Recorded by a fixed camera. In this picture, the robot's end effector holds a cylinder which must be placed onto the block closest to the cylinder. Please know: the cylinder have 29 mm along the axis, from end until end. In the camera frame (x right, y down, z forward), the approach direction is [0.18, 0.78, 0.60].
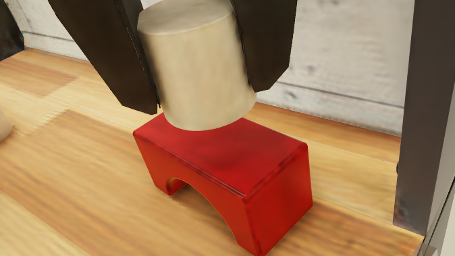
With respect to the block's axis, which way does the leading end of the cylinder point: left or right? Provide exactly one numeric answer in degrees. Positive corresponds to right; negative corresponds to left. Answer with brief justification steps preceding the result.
Leading end at (210, 103)
20 mm back along its center line: (194, 41)
If it were straight, that would be at (194, 41)
The difference has a component of 0.0 px left
At about 3.67 px/mm, that's 0.0 / 3.67 = 0.0 mm
Its rear end leans asin(0.0 / 20) = 0° that way
Final answer: 0
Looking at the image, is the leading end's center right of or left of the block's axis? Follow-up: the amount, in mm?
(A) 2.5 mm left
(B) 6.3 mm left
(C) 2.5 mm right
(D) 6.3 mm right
C
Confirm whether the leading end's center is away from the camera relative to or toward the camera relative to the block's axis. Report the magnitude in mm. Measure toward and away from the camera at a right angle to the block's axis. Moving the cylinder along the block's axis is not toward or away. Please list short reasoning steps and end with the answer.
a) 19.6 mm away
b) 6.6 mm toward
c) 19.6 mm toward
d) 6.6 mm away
Leading end at (210, 103), block at (211, 136)
Gap along the axis ≈ 16.7 mm
Pushed straight on, it lands at (221, 145)
Its miss has a component of 11.7 px toward the camera
Scale that way ≈ 1.77 px/mm
Offset = 11.7 / 1.77 = 6.6 mm
Final answer: b
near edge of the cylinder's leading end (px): (218, 129)
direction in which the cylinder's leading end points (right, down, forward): [0.18, 0.78, 0.60]
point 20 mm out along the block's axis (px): (197, 85)
